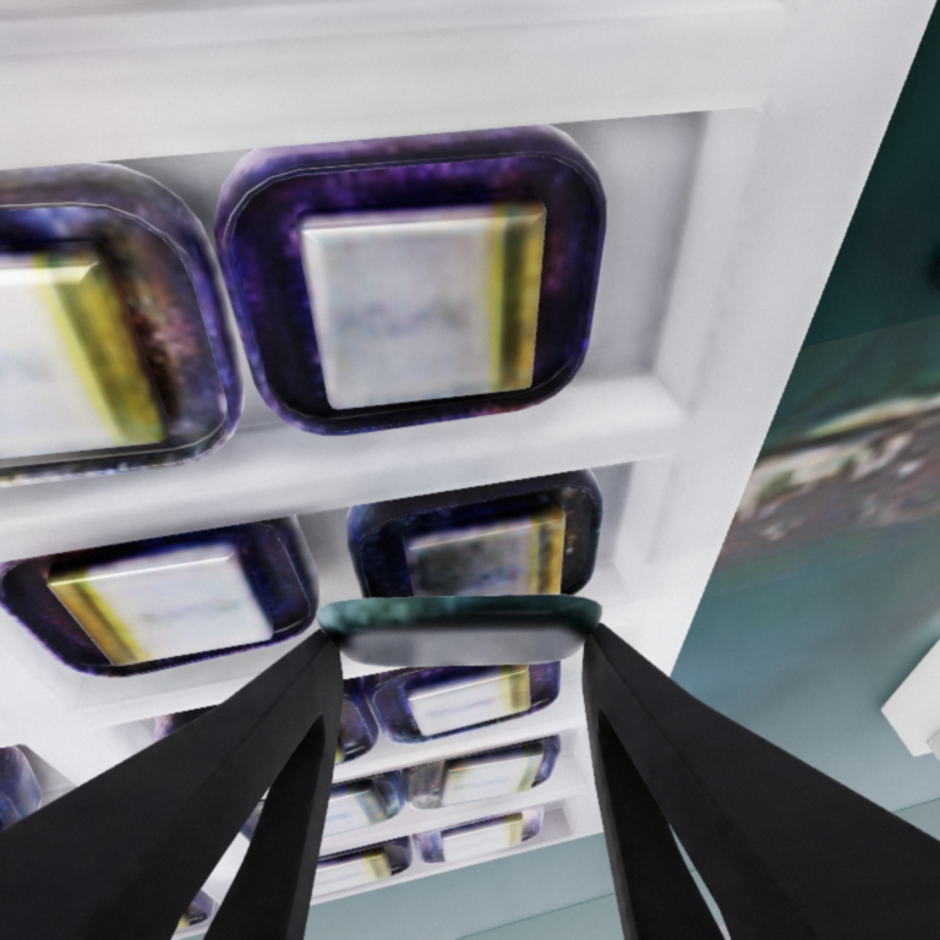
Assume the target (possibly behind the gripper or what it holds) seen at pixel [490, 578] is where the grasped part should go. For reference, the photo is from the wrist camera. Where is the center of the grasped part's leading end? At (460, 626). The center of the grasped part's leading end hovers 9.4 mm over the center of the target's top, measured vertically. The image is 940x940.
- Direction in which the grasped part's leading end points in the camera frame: [-0.02, -0.89, 0.45]
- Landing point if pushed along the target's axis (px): (450, 582)
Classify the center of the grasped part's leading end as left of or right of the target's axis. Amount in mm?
Left, 7.4 mm
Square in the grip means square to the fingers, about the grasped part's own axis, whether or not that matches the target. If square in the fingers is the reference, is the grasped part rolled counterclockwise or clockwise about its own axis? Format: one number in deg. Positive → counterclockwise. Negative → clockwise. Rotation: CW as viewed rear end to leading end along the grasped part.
0
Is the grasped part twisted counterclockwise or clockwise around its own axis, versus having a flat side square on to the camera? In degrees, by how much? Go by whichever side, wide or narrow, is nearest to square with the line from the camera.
Counterclockwise, 1 deg
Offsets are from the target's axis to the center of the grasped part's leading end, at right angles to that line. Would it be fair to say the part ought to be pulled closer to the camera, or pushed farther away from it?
pushed
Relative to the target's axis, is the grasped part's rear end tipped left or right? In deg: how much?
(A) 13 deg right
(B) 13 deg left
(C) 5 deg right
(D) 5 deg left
B
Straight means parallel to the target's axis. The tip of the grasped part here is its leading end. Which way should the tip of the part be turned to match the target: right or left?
Left
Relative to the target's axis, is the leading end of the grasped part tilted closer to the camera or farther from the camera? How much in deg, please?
Closer, 18 deg
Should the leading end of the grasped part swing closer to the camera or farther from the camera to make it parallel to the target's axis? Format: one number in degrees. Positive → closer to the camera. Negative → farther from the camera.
-18
